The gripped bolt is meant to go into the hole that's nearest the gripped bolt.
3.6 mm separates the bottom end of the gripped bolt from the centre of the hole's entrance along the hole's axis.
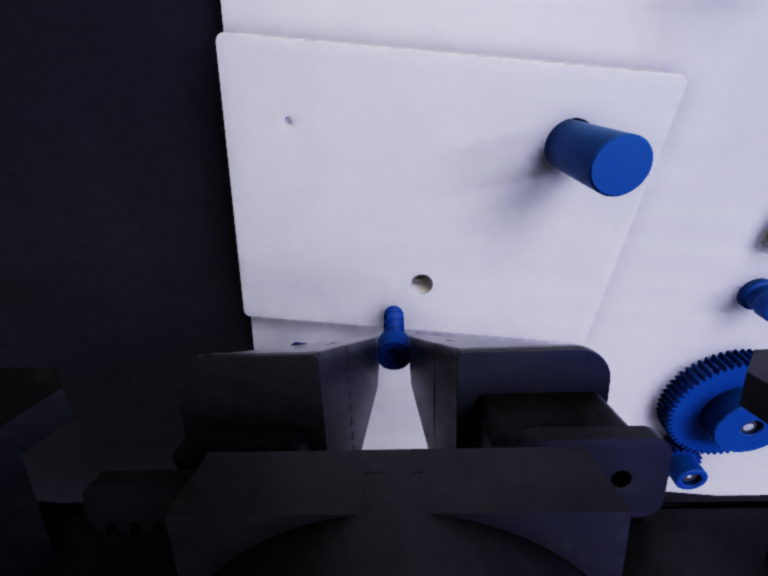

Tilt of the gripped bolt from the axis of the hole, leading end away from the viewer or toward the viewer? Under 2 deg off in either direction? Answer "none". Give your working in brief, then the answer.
Leading end at x=393, y=313
20 mm back along its center line: x=393, y=342
If it were straight, that would be at x=393, y=342
The difference has a component of 0.0 px away from the viewer
At about 2.18 px/mm, that's 0.0 / 2.18 = 0.0 mm
Its back end leans asin(0.0 / 20) = 0° that way
So: none
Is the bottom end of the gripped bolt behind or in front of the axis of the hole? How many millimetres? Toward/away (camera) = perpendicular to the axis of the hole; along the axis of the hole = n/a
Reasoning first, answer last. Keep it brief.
Leading end at x=393, y=313, hole at x=421, y=284
Gap along the axis ≈ 3.6 mm
Pushed straight in, it lands at x=393, y=309
Its miss has a component of 23.4 px away from the viewer
Scale that way ≈ 2.07 px/mm
Offset = 23.4 / 2.07 = 11.3 mm
So: 11.3 mm behind
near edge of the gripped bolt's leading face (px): x=393, y=305
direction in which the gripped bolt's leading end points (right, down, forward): [0.02, -0.47, 0.88]
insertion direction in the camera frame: [0.03, -0.47, 0.88]
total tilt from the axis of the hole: 1 deg
